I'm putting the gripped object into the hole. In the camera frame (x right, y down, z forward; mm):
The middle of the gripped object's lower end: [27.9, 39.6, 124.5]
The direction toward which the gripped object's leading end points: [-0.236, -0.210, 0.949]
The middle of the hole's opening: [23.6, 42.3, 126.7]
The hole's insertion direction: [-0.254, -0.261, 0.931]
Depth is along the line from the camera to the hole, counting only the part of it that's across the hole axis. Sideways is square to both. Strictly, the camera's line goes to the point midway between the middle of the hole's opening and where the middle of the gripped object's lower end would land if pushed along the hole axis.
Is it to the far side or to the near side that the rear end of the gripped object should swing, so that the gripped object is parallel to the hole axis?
far side
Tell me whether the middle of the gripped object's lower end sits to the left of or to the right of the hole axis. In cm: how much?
right, 0.5 cm
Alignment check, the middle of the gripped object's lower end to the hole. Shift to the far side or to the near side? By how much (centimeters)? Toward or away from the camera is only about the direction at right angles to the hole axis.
0.0 cm
